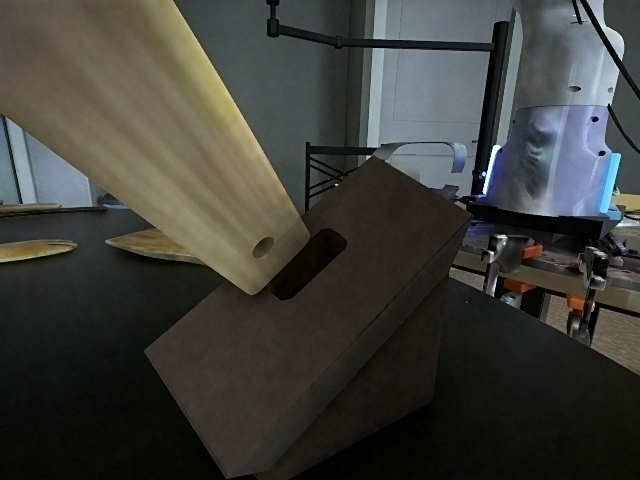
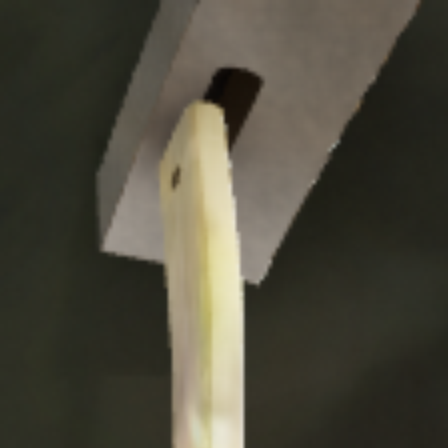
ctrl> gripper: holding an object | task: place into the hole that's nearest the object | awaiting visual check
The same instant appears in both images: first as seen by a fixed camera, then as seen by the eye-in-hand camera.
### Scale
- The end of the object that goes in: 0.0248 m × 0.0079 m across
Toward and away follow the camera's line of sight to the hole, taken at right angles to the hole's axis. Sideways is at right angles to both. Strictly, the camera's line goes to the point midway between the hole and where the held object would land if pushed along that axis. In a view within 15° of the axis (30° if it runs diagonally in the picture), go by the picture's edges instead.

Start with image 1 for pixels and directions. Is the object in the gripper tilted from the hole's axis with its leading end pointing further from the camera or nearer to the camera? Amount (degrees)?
5 degrees further
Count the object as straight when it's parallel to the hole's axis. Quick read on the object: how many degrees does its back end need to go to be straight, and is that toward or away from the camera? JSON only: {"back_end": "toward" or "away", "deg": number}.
{"back_end": "away", "deg": 5}
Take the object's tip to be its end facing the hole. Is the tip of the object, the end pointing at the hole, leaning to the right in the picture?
Yes
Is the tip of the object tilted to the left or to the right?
The tip is tilted to the right.
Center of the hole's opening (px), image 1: (307, 262)
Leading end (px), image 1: (278, 261)
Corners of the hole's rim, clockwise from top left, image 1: (261, 283), (327, 224), (351, 242), (284, 306)
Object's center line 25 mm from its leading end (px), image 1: (241, 223)
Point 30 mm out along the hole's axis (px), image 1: (285, 199)
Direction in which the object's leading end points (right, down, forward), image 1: [0.22, 0.39, 0.89]
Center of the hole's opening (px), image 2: (222, 114)
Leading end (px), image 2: (190, 133)
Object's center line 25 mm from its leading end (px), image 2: (194, 203)
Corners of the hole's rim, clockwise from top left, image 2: (219, 62), (267, 75), (224, 163), (179, 152)
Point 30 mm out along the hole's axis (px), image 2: (234, 180)
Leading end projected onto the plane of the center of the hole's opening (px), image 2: (189, 128)
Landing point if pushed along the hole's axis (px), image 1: (280, 265)
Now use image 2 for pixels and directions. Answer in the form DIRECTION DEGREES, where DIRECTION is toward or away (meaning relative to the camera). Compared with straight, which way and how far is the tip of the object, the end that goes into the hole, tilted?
toward 9
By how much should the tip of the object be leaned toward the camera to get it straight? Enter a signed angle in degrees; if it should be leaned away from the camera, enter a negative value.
-9°
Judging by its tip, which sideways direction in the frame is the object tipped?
Right
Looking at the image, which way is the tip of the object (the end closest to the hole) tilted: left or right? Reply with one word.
right
